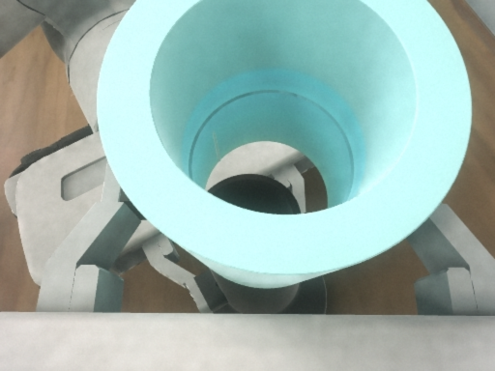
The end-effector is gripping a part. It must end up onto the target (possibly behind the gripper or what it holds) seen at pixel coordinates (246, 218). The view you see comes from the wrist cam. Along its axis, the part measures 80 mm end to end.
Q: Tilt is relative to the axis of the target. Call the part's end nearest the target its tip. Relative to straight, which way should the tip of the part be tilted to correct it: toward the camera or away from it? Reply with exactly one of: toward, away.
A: toward

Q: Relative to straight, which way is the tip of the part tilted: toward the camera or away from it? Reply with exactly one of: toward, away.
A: away

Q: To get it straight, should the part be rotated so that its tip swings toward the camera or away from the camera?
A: Toward the camera

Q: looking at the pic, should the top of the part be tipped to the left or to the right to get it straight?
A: left

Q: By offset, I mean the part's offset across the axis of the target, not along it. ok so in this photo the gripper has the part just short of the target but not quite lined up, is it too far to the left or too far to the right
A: too far to the right

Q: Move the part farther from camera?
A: Yes

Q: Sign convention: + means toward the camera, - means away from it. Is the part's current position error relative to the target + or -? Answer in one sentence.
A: The error is +.
